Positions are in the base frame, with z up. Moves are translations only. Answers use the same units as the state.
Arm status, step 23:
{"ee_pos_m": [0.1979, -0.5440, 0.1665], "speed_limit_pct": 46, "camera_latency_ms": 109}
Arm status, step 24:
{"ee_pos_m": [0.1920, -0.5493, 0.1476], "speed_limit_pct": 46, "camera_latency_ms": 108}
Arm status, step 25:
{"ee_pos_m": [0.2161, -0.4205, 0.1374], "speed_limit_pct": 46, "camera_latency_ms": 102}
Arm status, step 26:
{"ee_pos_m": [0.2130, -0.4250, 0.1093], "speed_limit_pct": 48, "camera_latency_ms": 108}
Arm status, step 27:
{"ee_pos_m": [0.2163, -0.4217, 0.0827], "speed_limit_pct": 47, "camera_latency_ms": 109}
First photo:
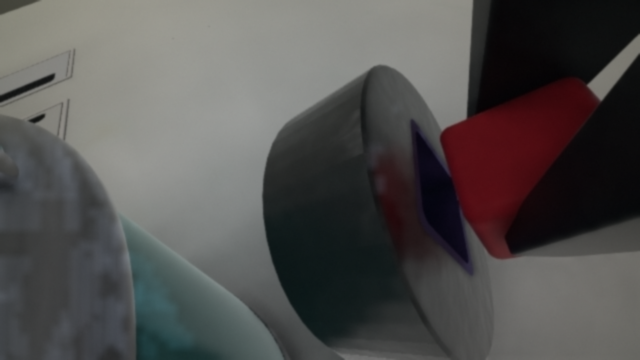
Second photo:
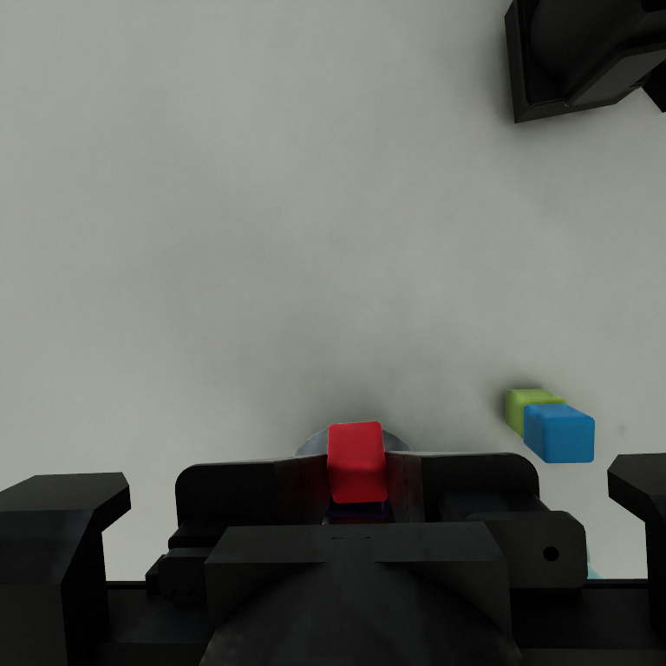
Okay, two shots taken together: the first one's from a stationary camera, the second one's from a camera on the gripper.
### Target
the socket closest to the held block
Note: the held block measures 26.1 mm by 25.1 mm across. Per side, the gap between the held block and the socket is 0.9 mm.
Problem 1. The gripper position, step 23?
[0.1979, -0.5440, 0.1665]
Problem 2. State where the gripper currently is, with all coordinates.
[0.2163, -0.4217, 0.0827]
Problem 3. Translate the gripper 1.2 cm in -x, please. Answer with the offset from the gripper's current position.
[-0.0120, 0.0000, 0.0000]
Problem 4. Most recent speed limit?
47%
